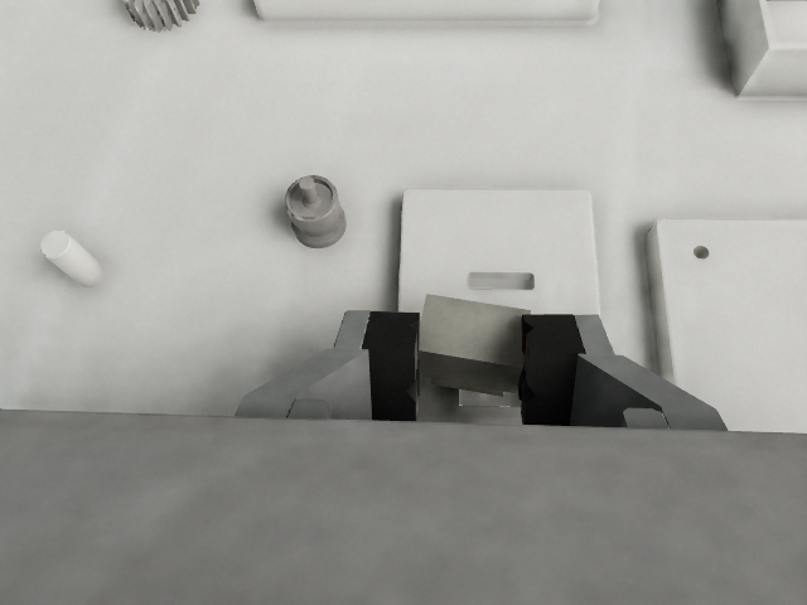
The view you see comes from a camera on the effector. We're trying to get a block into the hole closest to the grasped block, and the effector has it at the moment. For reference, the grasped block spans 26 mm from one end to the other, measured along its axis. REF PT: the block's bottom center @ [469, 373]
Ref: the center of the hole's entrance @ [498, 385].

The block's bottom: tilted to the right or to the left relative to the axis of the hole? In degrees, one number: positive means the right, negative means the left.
+2.1
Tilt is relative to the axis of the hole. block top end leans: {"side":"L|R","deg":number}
{"side":"L","deg":2.1}
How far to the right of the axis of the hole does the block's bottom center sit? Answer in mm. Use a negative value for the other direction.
-7.2
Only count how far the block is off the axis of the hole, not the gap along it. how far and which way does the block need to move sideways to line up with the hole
7.2 mm right
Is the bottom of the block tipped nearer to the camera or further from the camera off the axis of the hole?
Nearer
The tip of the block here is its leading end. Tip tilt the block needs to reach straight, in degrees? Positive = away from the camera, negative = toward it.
+2.7°
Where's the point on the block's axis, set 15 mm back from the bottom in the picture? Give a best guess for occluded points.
[471, 350]
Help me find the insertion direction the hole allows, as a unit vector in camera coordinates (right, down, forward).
[0.04, 0.37, 0.93]
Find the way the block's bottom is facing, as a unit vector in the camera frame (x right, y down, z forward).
[0.06, 0.42, 0.90]
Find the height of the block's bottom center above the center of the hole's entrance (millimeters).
4.4 mm
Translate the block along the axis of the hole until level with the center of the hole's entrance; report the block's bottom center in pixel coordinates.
[468, 378]
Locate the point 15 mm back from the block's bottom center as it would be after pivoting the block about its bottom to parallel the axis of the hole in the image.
[473, 354]
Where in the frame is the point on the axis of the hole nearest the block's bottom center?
[500, 380]
